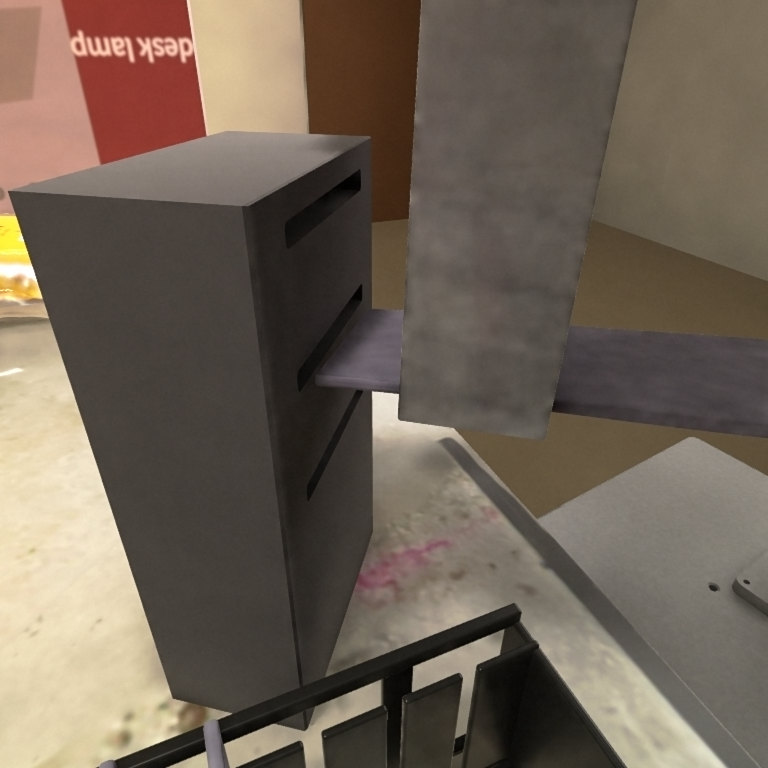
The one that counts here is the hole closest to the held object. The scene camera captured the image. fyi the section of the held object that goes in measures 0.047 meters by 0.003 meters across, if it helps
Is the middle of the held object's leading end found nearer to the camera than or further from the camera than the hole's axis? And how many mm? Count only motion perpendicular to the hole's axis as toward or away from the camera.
0.8 mm nearer
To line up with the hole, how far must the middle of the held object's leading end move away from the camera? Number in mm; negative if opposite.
0.8
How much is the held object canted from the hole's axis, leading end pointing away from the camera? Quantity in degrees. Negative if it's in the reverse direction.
-2
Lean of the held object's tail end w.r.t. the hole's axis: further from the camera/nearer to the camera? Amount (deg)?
2° further
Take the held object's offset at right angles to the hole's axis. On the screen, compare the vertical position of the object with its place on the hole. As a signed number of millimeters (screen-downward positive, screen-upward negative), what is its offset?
+2.1 mm
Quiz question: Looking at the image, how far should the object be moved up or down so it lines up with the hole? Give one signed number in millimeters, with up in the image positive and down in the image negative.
+2.1 mm
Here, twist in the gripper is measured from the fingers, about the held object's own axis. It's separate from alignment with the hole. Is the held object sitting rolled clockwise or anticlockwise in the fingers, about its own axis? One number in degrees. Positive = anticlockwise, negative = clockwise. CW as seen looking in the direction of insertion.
-1
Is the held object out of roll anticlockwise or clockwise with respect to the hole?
clockwise
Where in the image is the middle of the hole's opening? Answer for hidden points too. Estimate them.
(335, 330)
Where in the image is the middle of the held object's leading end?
(345, 340)
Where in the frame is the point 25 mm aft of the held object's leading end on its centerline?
(456, 351)
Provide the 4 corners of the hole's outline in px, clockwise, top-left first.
(362, 282), (362, 299), (298, 394), (296, 372)
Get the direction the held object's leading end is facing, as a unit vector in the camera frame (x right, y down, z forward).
[-0.98, -0.11, 0.16]
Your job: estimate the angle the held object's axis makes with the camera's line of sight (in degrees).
76
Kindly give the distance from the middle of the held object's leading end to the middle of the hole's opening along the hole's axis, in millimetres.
2.9
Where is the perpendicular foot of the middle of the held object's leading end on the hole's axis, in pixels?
(347, 331)
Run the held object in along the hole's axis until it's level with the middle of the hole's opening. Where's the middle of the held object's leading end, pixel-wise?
(333, 339)
